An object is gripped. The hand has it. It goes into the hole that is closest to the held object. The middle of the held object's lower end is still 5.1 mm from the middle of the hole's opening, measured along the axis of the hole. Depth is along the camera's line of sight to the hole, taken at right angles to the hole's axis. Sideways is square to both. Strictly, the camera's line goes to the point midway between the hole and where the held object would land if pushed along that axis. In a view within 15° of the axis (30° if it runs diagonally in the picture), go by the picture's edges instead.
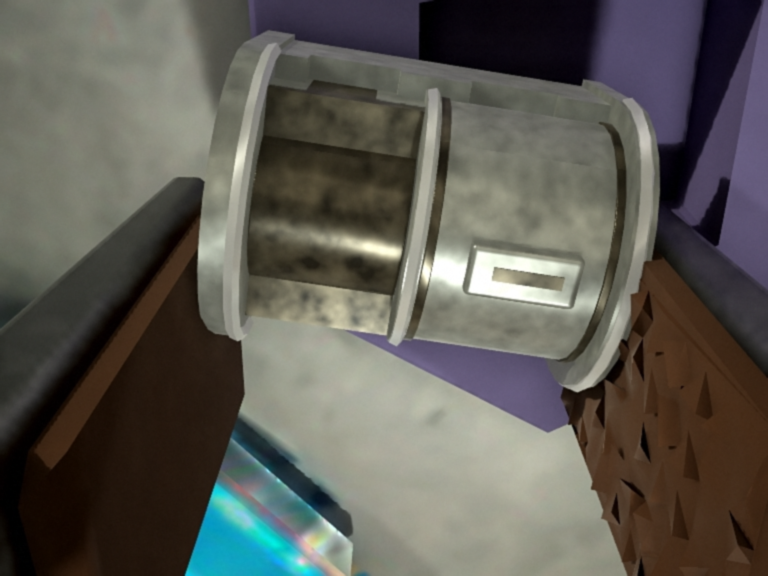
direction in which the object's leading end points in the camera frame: [0.01, -0.37, 0.93]
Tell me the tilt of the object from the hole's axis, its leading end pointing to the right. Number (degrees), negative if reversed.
-3
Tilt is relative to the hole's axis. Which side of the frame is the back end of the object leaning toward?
Right
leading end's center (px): (414, 180)
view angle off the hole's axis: 19°
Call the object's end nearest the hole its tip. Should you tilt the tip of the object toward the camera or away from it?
toward
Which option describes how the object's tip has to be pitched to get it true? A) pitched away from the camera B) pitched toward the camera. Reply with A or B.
B
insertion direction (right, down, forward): [0.03, -0.44, 0.90]
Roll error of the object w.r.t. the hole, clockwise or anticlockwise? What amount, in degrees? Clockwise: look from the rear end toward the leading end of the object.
clockwise, 9°
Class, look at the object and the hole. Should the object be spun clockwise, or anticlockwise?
anticlockwise
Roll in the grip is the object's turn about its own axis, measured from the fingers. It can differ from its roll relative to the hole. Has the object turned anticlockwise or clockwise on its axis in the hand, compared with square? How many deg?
clockwise, 8°
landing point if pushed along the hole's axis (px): (414, 167)
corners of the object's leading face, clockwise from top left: (268, 28), (600, 82), (542, 313), (245, 270)
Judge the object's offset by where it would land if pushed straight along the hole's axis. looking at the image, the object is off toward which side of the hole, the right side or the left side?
the left side
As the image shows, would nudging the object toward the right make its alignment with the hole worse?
No
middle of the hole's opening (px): (578, 130)
